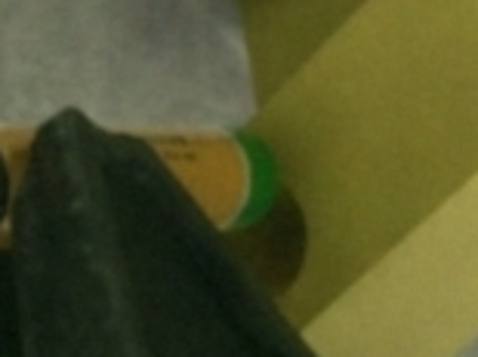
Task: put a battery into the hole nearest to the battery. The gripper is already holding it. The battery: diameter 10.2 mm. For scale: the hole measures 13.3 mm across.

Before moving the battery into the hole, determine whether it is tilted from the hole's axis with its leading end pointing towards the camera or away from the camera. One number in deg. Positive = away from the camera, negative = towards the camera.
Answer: 9

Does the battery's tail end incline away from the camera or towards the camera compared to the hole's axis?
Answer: Towards

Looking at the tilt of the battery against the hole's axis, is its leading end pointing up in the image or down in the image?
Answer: Up

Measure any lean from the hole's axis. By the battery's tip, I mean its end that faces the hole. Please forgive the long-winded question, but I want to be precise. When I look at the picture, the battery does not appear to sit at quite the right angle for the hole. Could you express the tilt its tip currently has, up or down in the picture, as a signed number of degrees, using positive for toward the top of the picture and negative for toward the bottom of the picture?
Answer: +4°

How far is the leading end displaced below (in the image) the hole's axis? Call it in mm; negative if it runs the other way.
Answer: -6

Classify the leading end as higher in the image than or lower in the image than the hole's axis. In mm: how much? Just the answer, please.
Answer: 6 mm higher

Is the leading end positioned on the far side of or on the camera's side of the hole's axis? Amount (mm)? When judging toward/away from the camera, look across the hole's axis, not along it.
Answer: 0 mm

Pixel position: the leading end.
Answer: [242, 176]

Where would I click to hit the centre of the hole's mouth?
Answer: [255, 239]

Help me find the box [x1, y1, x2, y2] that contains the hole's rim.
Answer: [205, 174, 307, 306]

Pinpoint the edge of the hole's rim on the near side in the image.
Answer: [307, 243]

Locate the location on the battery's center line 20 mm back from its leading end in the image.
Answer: [127, 181]

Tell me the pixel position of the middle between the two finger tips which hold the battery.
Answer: [119, 216]

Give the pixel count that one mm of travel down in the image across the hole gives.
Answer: 10.0

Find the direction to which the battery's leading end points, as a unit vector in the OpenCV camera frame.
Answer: [0.52, 0.08, 0.85]

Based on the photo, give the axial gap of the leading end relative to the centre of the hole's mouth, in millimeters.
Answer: 2

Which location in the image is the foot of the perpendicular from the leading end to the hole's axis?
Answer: [240, 239]

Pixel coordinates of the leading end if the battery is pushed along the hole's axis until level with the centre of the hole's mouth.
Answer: [257, 177]
